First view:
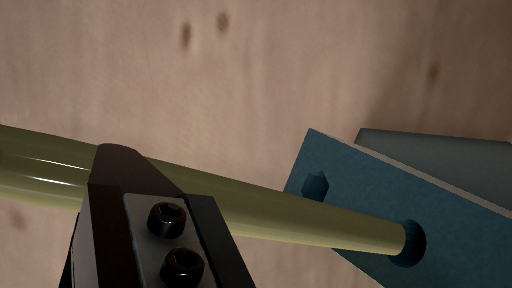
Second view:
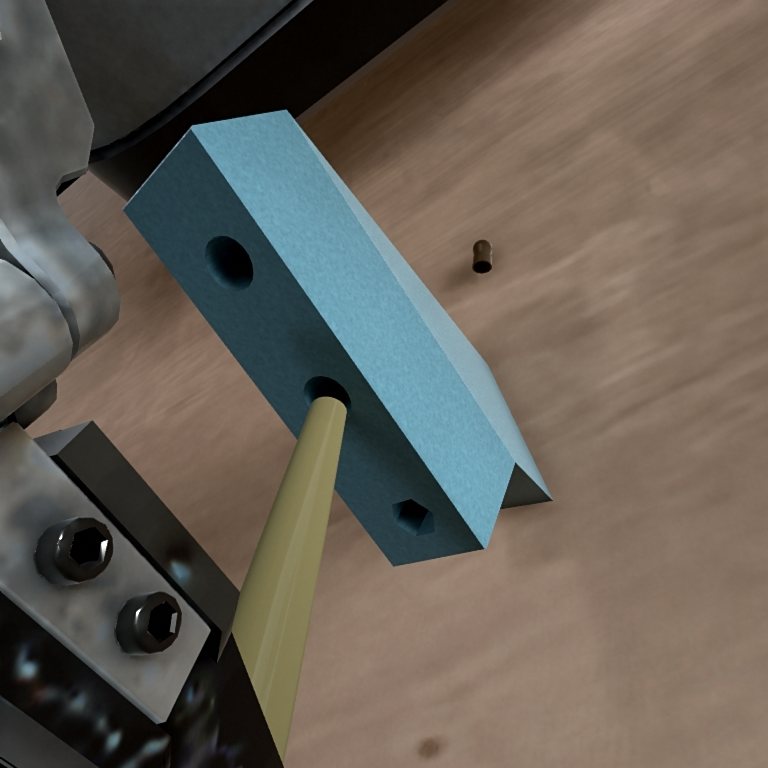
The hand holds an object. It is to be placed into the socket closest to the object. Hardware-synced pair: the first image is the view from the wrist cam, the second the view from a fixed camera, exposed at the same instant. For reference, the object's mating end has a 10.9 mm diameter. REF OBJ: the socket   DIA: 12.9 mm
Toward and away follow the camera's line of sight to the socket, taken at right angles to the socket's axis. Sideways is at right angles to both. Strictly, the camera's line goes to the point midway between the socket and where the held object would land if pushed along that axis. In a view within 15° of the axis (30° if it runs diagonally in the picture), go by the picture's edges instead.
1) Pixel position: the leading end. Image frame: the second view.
(328,409)
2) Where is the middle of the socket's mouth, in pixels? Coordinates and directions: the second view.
(327,399)
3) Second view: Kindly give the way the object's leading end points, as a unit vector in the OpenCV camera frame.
[0.12, -0.68, 0.72]
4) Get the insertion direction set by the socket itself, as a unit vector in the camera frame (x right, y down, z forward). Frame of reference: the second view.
[0.39, -0.49, 0.78]
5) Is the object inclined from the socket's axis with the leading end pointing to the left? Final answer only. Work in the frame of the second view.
Yes
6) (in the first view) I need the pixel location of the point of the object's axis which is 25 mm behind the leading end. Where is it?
(311,222)
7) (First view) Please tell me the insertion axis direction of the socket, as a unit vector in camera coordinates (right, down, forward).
[0.76, 0.23, 0.60]
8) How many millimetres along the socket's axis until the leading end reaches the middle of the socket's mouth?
1.6 mm
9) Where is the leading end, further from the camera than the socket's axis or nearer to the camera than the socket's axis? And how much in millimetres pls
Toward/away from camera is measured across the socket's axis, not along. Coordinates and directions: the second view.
0.5 mm further
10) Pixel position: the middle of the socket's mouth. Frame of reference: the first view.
(404,242)
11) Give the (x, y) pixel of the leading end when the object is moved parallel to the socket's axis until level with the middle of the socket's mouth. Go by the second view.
(332,406)
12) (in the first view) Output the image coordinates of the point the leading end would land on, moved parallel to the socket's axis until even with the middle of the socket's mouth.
(398,239)
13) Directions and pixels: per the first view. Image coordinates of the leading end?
(395,239)
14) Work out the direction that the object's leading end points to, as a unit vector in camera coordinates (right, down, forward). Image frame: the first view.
[0.92, 0.22, 0.31]
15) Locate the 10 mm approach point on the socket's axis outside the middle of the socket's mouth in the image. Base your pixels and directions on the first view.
(381,238)
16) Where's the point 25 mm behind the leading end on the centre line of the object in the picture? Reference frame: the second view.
(304,497)
